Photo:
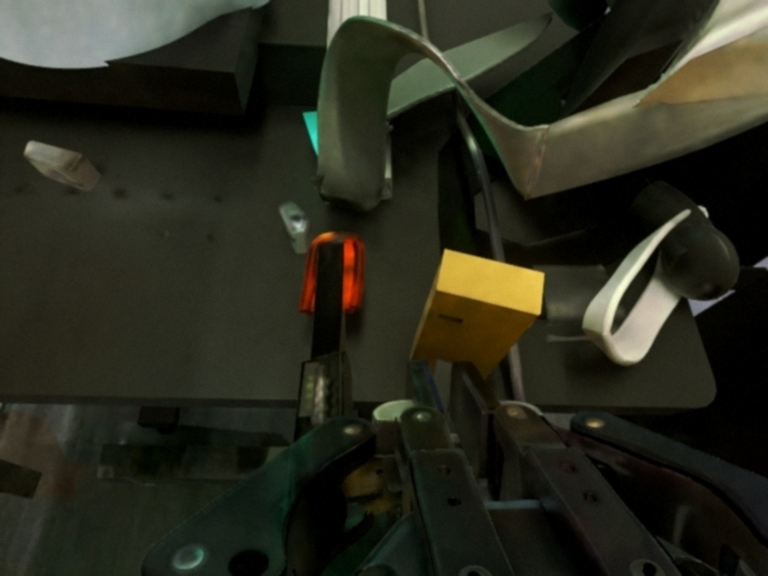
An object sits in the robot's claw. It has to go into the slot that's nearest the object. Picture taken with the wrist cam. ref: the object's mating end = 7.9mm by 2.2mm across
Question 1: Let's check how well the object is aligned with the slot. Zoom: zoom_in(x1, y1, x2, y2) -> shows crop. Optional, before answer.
zoom_in(400, 290, 530, 420)
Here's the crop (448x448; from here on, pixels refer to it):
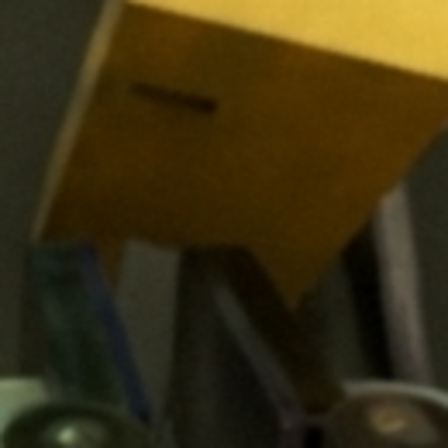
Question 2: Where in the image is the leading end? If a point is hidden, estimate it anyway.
(160, 246)
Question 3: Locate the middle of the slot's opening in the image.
(173, 98)
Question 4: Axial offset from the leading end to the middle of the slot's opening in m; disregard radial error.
0.0156 m
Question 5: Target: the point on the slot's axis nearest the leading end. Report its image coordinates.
(148, 230)
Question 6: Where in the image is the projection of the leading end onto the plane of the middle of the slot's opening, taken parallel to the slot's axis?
(184, 115)
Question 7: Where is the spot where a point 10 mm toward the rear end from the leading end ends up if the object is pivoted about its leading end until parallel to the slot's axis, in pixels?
(143, 336)
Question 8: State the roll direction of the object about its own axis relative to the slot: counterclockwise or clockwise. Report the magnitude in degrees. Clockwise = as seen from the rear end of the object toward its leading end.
clockwise, 2 degrees
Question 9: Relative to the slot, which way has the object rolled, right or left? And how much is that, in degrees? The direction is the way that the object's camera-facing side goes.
right, 2 degrees
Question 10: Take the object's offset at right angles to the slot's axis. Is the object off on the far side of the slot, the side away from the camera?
Yes
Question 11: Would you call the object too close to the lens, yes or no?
No
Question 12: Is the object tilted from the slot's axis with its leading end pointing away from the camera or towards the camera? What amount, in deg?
towards, 16 degrees
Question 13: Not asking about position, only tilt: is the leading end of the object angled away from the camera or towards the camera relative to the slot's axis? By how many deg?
towards, 16 degrees
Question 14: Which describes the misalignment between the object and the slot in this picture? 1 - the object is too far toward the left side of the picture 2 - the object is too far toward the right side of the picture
2
